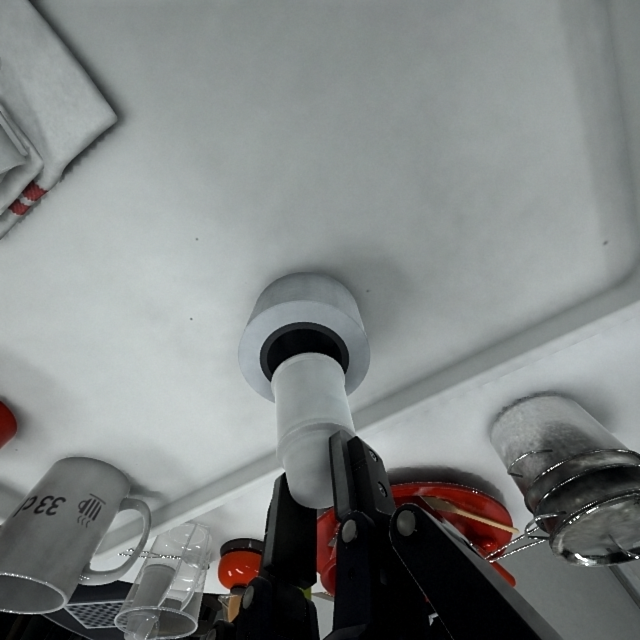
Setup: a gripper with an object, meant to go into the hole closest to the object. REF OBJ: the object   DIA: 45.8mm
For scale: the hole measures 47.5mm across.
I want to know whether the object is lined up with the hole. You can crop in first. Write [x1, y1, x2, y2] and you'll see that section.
[150, 240, 450, 540]
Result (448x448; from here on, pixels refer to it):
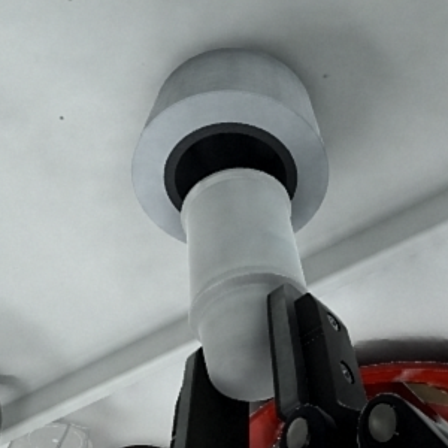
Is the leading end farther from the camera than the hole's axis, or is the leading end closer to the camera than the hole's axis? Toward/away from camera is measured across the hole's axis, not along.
Farther
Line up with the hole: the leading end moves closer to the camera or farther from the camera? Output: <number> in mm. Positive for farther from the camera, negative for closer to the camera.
-10.2
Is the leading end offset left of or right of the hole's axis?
Right
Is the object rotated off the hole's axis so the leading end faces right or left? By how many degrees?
6 deg left
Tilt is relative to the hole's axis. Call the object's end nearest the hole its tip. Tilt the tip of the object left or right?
Right
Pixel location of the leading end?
(236, 212)
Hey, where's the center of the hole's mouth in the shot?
(230, 181)
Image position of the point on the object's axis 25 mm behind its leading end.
(243, 257)
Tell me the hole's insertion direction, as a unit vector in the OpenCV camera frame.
[-0.02, -0.47, 0.88]
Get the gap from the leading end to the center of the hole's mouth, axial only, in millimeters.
7.9
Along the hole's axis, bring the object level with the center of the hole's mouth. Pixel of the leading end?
(236, 200)
